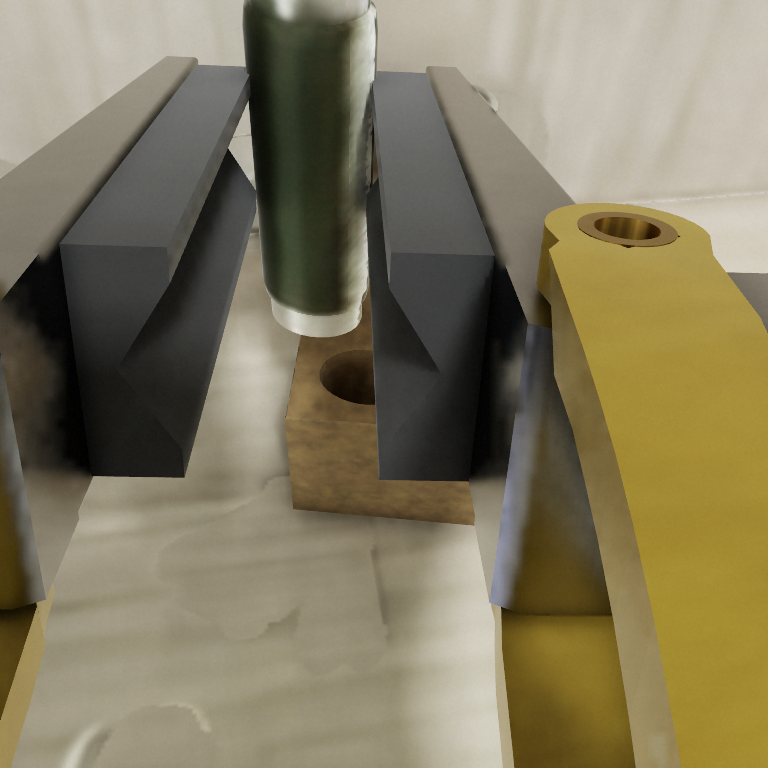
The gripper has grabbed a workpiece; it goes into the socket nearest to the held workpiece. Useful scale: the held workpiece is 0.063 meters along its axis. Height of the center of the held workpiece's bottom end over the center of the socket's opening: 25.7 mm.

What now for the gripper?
Tilt the workpiece's back end 2° closer to the camera, pivoting on its lower end. Shift the workpiece 9 mm right and 6 mm farther from the camera. Then guide it straight in.
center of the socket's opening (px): (365, 376)
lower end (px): (317, 312)
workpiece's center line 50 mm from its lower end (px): (310, 36)
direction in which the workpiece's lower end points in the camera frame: [-0.04, 0.64, 0.76]
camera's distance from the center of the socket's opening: 17.8 cm
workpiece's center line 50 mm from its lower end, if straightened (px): (307, 44)
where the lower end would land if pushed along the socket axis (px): (320, 402)
